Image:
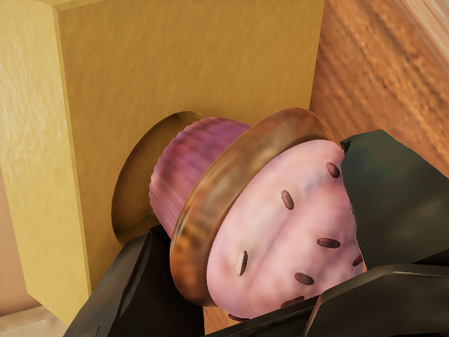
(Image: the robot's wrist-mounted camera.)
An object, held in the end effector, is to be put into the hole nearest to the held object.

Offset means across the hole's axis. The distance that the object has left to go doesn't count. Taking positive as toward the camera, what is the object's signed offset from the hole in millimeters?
-2.5 mm
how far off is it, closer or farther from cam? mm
farther, 2.5 mm
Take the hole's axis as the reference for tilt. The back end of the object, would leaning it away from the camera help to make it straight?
Yes
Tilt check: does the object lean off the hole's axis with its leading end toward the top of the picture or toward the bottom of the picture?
up
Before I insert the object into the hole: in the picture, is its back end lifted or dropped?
Dropped
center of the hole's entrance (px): (170, 184)
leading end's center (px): (192, 167)
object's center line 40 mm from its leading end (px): (312, 254)
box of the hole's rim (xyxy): [111, 111, 218, 254]
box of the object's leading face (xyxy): [145, 114, 234, 218]
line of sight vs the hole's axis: 55°
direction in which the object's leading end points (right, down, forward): [-0.70, -0.48, 0.53]
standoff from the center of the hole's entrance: 2.3 mm
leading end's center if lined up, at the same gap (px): (176, 187)
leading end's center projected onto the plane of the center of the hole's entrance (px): (186, 164)
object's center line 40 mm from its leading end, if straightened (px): (326, 233)
